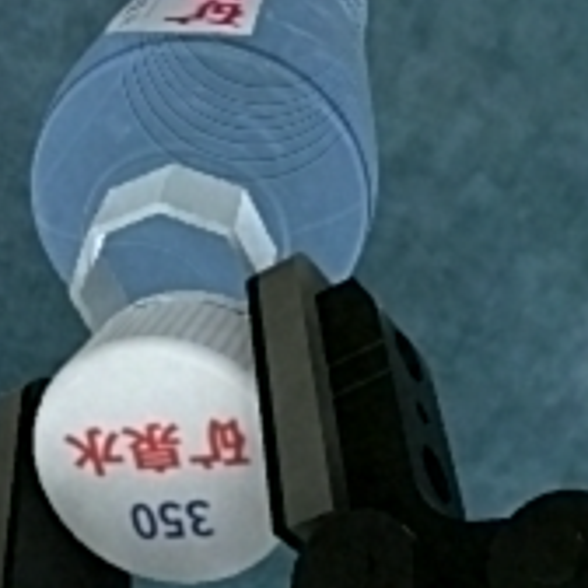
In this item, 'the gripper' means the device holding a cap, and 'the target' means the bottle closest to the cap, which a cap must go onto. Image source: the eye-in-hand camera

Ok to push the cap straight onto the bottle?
No. Tilt the cap's rear end 10° to the right and 8° further from the camera, pivoting on its leading end. Move the cap 8 mm to the left and 7 mm nearer to the camera. Then guide it straight on.
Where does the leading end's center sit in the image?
x=199, y=411
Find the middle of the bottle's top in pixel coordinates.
x=166, y=294
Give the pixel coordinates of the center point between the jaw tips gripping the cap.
x=184, y=401
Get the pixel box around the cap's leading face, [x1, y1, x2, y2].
[79, 290, 327, 521]
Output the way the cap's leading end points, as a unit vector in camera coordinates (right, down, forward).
[0.31, -0.15, 0.94]
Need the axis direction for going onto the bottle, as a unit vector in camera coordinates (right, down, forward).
[0.17, -0.33, 0.93]
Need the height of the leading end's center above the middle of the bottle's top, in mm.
14 mm
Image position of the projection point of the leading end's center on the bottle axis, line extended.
x=148, y=347
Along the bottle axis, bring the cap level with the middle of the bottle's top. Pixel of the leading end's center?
x=213, y=354
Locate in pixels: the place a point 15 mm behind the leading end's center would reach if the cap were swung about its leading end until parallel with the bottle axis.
x=181, y=484
